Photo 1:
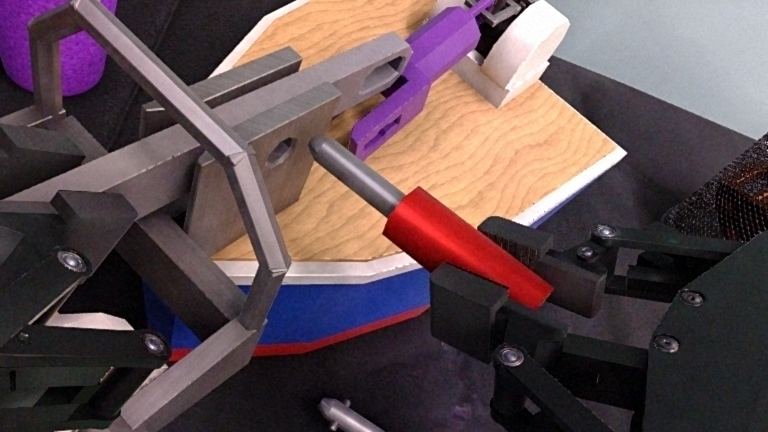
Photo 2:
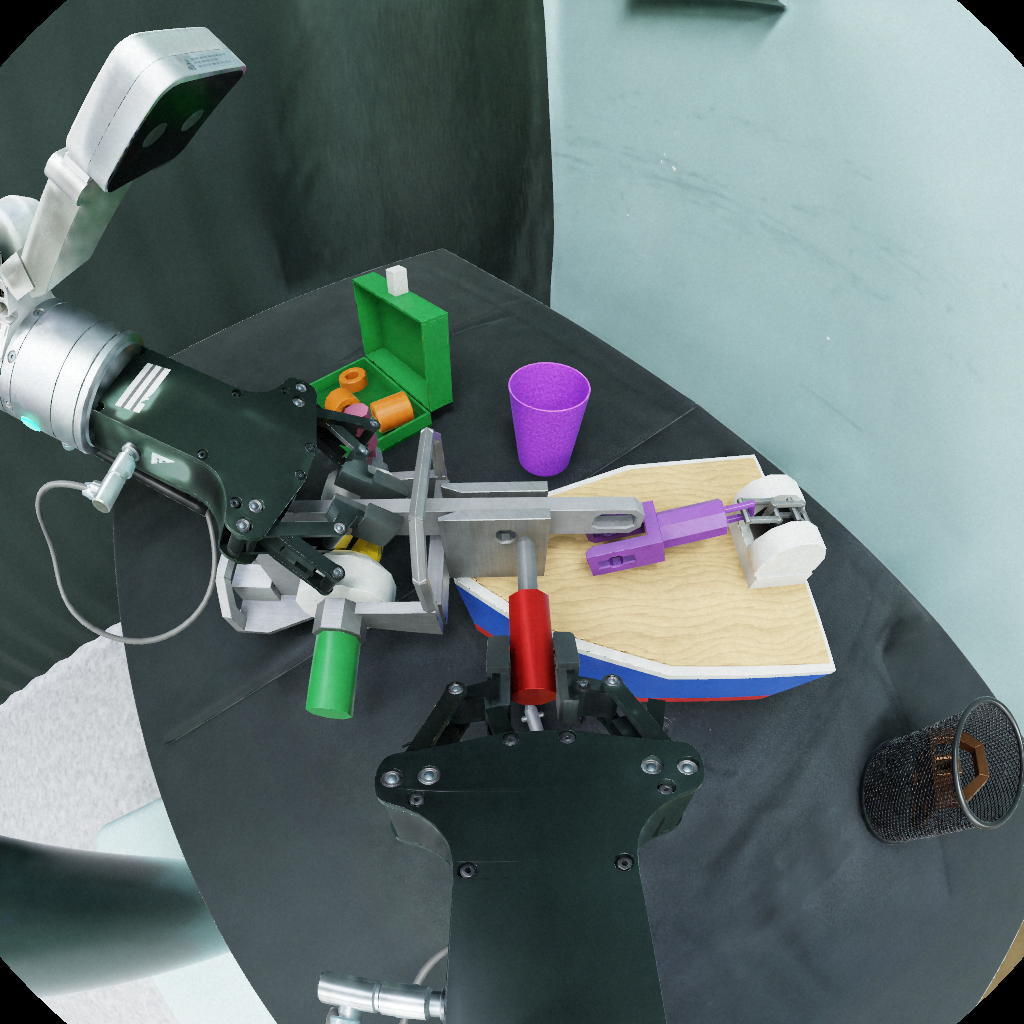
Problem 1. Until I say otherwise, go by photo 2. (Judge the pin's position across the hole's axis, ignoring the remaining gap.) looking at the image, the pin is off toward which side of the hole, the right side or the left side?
the right side
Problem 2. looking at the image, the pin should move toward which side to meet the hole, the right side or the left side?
the left side
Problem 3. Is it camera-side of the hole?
Yes.
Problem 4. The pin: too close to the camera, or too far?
Too close
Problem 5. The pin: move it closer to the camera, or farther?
Farther
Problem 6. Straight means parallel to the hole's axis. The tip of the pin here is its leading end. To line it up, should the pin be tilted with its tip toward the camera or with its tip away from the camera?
Tilt it 7.4° with its tip toward the camera.
